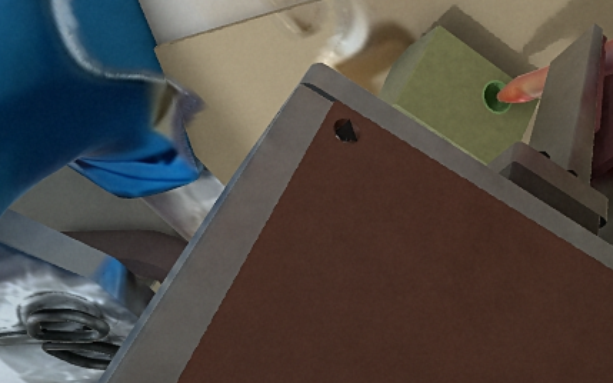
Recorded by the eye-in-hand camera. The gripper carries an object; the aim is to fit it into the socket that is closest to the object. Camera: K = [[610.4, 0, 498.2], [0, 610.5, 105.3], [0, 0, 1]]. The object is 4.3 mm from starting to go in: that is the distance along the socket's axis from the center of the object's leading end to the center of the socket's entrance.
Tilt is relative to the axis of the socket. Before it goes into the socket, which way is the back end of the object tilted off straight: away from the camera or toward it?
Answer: The back end is tilted 5° toward the camera.
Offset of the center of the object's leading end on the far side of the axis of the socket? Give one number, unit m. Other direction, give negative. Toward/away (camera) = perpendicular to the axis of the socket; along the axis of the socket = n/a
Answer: -0.0009
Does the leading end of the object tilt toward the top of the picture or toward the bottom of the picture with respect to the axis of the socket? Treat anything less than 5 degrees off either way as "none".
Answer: none
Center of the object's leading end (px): (501, 96)
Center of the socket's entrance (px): (497, 97)
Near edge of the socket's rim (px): (485, 102)
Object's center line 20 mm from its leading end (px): (523, 88)
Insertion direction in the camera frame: [-0.50, 0.20, 0.84]
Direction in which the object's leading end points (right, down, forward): [-0.44, 0.15, 0.89]
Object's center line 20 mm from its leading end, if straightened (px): (526, 86)
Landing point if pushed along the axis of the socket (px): (496, 98)
